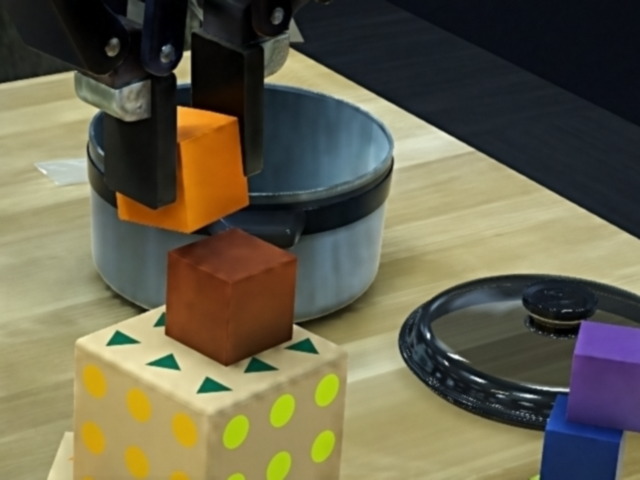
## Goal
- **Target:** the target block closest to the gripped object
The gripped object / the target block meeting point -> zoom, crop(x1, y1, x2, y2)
crop(40, 60, 390, 410)
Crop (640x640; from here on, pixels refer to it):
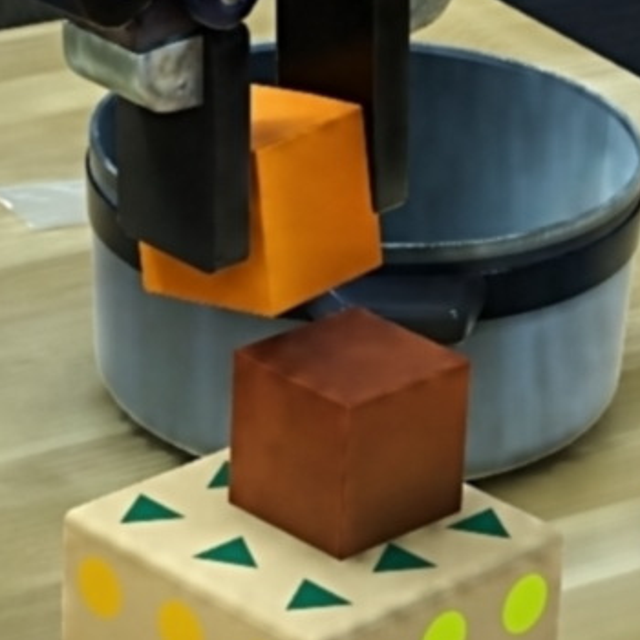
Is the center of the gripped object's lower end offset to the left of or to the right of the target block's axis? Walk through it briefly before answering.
Bottom at (263, 278), target block at (352, 353)
Gap along the axis ≈ 8.3 mm
Pushed straight on, it lands at (261, 329)
Its miss has a component of 91.6 px to the left
Scale that way ≈ 6.76 px/mm
Offset = 91.6 / 6.76 = 13.6 mm
Answer: Left
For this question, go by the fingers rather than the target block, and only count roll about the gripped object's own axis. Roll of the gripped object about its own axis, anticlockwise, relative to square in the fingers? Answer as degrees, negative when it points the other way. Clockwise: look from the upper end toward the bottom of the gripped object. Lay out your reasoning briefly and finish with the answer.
Across its bottom, its midline runs from (200, 265) to (329, 291)
Square in the fingers, that would run from (207, 262) to (321, 295)
So it's rolled about 7° anticlockwise
Answer: 7
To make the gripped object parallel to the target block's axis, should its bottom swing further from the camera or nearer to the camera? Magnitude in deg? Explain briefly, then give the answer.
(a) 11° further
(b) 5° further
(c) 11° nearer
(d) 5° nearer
If it were straight, the gripped object would be seen about 66° from end-on
It's seen about 71° from end-on
Its upper end leans 71 - 66 = 5° further from the camera, so its bottom points nearer to the camera
Answer: b
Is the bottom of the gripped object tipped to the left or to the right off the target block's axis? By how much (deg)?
Right, 7°
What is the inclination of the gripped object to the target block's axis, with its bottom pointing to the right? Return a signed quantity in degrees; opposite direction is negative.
7
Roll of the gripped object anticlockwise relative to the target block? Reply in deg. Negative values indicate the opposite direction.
6
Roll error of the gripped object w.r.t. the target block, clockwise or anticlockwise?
Anticlockwise
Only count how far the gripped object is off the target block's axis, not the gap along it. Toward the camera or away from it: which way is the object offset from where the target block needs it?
Away
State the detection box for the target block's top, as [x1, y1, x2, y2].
[230, 303, 473, 406]
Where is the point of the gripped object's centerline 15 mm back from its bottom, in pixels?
(254, 182)
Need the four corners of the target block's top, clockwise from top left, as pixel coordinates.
(230, 349), (356, 303), (473, 358), (348, 406)
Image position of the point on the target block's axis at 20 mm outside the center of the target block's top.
(358, 229)
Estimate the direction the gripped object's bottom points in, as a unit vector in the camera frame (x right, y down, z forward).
[0.07, 0.94, 0.34]
